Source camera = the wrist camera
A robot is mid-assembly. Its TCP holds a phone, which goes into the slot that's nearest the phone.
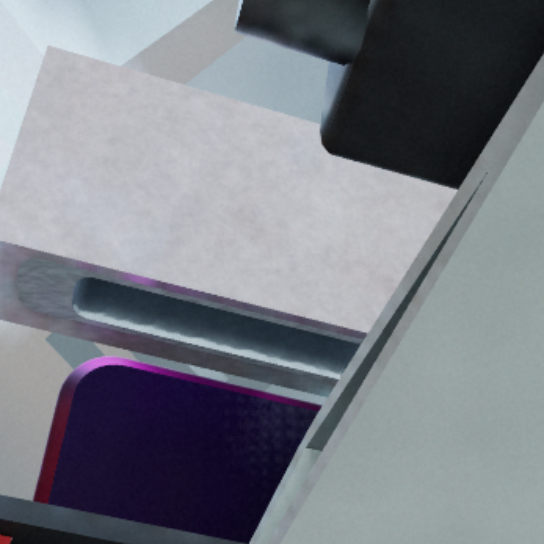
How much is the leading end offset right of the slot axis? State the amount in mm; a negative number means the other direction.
-2.5
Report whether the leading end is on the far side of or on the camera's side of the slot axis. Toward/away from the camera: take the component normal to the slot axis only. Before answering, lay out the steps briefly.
Leading end at (266, 397), slot at (285, 346)
Gap along the axis ≈ 4.2 mm
Pushed straight in, it lands at (268, 380)
Its miss has a component of 36.3 px away from the camera
Scale that way ≈ 2.91 px/mm
Offset = 36.3 / 2.91 = 12.5 mm
Answer: far side
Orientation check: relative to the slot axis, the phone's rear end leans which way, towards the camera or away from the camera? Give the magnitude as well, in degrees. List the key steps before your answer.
If it were straight, the phone would be seen about 55° from end-on
It's seen about 62° from end-on
Its rear end leans 62 - 55 = 7° away from the camera, so its leading end points towards the camera
Answer: away, 7°
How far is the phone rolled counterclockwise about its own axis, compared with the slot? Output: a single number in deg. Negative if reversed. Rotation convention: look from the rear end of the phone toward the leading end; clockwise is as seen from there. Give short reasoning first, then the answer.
Across its leading end, its midline runs from (99, 357) to (423, 434)
Matched to the slot, that would run from (99, 357) to (423, 434)
So it's rolled about 0°
Answer: 0
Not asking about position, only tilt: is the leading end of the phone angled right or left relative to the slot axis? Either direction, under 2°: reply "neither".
neither
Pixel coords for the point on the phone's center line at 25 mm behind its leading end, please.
(249, 506)
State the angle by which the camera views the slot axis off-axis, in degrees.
52°
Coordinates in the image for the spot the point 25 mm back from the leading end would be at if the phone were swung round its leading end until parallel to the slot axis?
(252, 501)
